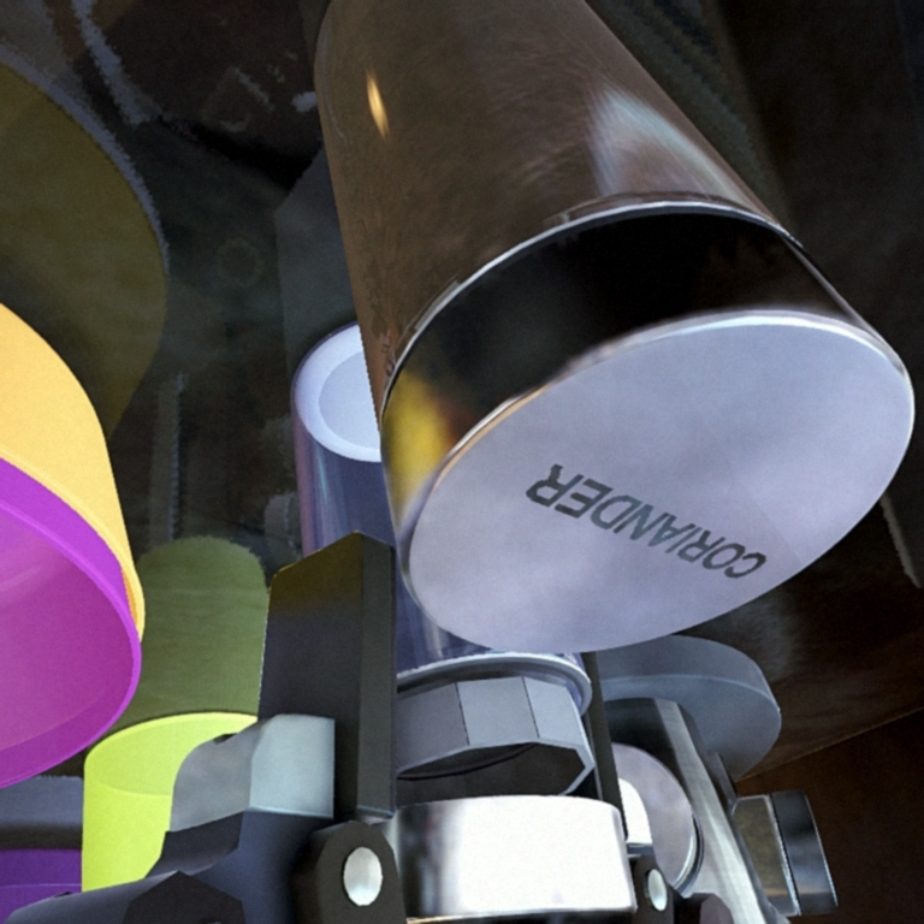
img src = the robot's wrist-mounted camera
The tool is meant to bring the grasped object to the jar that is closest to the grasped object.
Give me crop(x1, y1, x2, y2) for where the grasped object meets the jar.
crop(180, 364, 740, 924)
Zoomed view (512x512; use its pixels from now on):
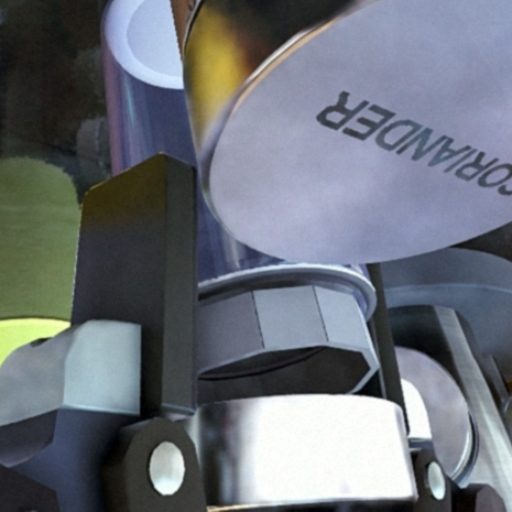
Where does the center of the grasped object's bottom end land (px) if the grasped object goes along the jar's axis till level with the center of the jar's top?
x=257, y=395
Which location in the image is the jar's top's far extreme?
x=273, y=425
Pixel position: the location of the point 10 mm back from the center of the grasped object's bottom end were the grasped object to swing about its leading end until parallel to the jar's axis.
x=277, y=496
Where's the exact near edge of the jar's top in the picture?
x=259, y=350
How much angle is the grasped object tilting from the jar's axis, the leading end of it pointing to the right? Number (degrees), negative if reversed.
7.4
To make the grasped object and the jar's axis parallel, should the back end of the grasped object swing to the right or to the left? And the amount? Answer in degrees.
7.4 deg right
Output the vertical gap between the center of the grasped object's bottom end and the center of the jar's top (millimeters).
4.7
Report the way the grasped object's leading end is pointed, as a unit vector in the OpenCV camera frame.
[-0.08, -0.82, 0.57]
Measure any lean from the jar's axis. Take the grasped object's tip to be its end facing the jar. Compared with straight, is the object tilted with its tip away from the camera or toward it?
It's tilted with its tip toward the camera.
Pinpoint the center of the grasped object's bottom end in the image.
x=263, y=425
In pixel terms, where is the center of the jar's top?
x=267, y=392
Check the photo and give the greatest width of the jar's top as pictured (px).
233
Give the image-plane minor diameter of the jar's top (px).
76
